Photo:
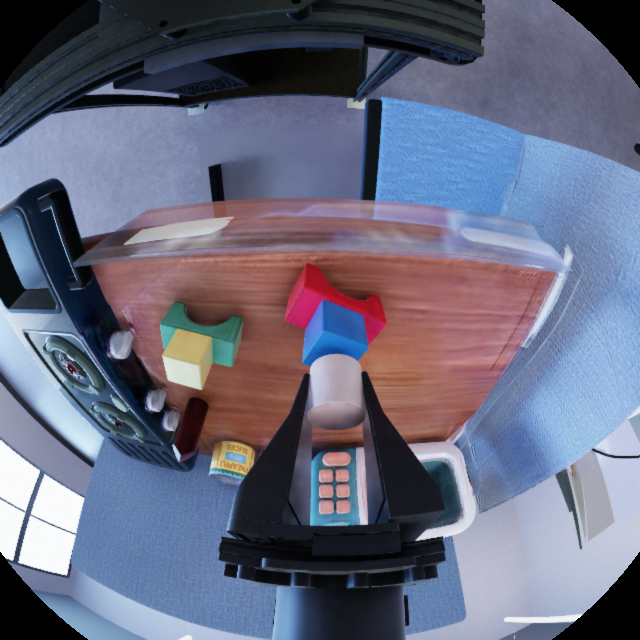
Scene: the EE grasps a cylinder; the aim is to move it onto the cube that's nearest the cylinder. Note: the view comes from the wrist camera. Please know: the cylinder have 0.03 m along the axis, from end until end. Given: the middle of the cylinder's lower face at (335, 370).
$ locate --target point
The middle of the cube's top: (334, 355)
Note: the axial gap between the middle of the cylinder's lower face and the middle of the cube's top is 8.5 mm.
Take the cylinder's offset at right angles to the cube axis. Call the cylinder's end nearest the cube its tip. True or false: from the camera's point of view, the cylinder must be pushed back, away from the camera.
False
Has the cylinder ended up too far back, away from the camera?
Yes
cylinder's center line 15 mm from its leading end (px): (336, 393)
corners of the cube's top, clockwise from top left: (323, 329), (370, 346), (344, 377), (301, 363)
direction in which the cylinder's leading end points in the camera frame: [0.03, -0.64, 0.77]
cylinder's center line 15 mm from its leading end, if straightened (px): (336, 392)
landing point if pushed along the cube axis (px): (335, 359)
